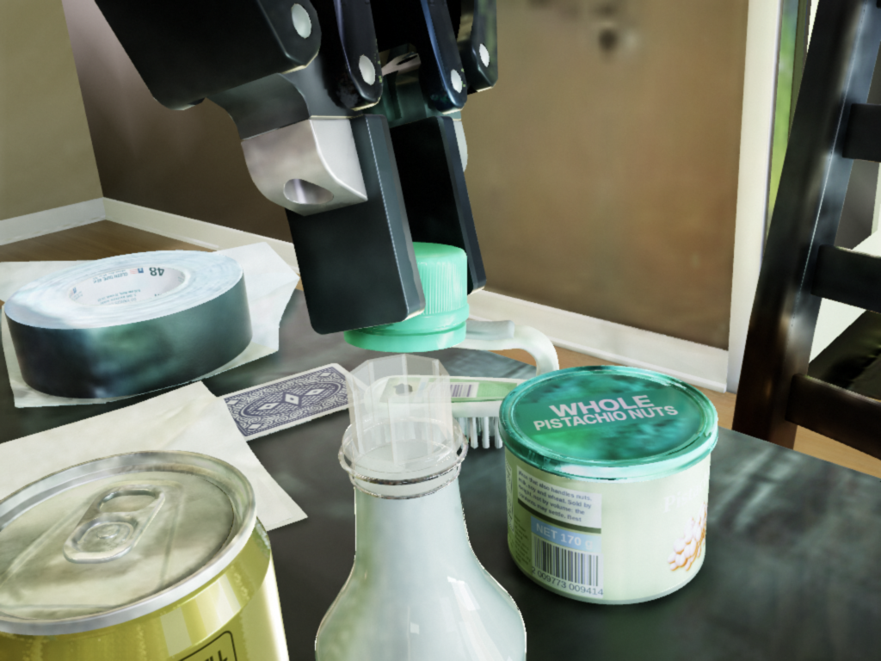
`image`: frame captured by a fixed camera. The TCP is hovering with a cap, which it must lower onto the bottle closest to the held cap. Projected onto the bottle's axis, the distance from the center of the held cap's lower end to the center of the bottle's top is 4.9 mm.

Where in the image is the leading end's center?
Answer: (404, 337)
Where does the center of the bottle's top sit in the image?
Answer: (396, 375)
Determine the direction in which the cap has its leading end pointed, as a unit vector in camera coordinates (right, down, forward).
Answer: [0.00, 0.97, 0.23]
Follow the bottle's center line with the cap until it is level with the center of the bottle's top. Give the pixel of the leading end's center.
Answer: (406, 359)
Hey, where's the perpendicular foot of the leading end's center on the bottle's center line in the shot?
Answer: (394, 352)
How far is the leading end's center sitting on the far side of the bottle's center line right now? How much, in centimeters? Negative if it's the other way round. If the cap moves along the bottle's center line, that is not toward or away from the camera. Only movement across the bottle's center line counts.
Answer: 0.73
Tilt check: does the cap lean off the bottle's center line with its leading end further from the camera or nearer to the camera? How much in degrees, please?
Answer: Nearer, 8.9°
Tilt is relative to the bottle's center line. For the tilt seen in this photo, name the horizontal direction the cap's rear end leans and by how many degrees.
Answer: Right, 4.4°
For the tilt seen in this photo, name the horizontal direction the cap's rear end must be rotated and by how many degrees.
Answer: Left, 4.4°
